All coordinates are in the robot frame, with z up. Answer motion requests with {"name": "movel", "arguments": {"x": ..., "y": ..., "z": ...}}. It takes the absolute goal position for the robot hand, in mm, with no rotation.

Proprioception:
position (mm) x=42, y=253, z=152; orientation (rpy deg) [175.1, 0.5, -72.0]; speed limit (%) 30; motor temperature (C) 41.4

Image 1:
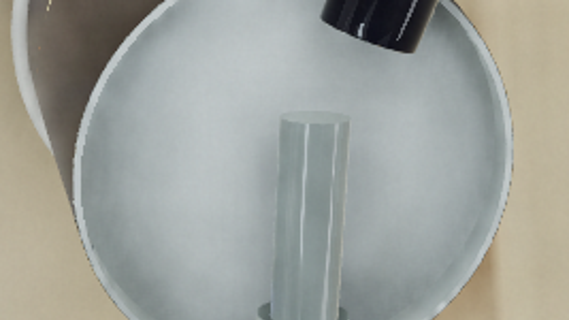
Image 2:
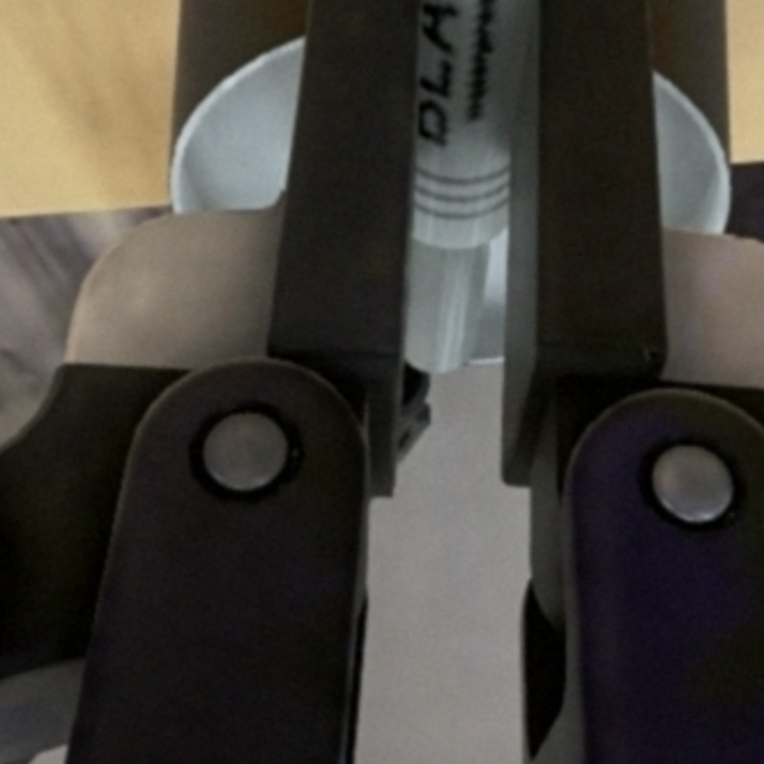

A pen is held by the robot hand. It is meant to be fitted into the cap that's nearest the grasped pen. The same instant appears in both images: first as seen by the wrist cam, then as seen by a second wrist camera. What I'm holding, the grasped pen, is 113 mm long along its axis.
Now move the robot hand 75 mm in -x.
{"name": "movel", "arguments": {"x": -33, "y": 253, "z": 152}}
